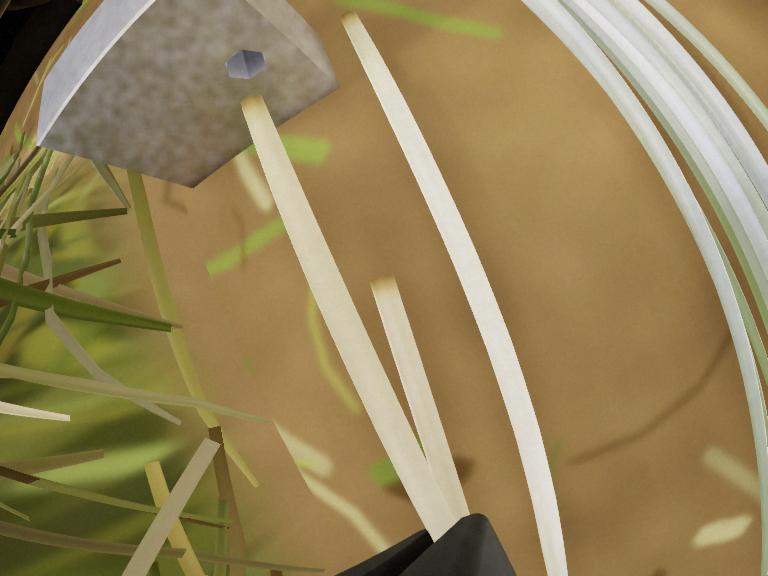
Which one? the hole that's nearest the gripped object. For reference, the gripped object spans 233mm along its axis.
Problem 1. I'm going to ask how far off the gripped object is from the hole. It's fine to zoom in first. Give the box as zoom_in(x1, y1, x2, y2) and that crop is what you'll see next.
zoom_in(140, 0, 410, 270)
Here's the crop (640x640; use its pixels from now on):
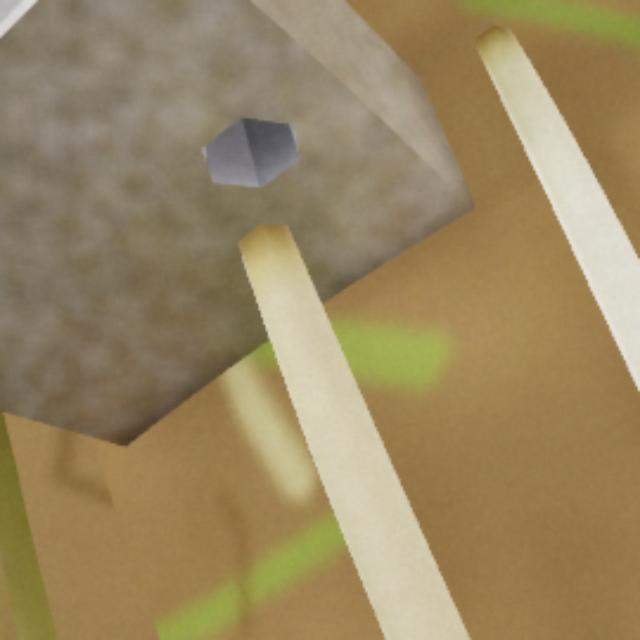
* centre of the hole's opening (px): (252, 153)
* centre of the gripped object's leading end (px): (264, 242)
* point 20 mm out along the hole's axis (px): (305, 349)
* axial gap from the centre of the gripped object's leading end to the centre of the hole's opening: 11.3 mm
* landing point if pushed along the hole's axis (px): (238, 139)
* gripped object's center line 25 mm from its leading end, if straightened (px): (354, 556)
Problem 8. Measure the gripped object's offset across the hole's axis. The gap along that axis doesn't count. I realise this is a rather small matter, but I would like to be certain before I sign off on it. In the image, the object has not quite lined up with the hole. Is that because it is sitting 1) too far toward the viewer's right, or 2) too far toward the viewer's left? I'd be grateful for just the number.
2
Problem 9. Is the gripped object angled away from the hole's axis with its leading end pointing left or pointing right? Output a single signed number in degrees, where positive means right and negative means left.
-6
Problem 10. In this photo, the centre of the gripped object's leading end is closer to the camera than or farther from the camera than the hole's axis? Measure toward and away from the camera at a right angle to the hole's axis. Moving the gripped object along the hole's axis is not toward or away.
closer
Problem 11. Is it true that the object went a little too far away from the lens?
No
